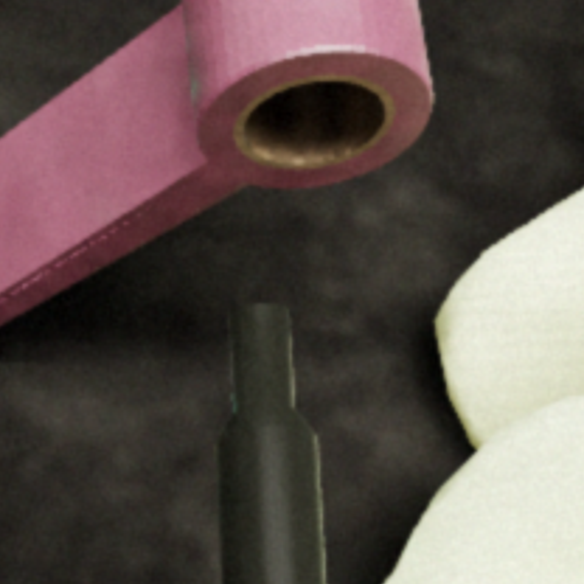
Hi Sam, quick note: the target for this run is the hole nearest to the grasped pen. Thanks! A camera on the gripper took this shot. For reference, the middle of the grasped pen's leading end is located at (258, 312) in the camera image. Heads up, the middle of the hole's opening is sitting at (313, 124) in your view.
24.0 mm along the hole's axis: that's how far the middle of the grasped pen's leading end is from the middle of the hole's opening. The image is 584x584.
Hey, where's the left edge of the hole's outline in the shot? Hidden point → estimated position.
(243, 135)

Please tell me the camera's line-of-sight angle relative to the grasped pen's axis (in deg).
73°

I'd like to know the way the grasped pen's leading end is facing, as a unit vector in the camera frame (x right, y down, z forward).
[-0.03, -0.99, 0.16]

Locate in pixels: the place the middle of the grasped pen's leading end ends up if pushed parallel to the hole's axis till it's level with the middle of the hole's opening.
(234, 109)

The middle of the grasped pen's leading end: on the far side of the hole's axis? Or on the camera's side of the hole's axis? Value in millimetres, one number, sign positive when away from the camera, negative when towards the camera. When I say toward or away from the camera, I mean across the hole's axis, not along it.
-5.0

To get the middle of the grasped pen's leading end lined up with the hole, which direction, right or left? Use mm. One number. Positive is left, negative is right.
-7.9

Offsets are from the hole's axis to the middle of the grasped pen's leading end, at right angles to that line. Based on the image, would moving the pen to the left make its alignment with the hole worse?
Yes

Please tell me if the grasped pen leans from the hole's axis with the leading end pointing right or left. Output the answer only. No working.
Right

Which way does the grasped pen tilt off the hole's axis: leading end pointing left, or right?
Right

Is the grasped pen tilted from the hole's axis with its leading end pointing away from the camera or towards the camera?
Towards

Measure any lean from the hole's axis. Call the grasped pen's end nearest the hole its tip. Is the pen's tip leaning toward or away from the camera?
It's leaning toward the camera.
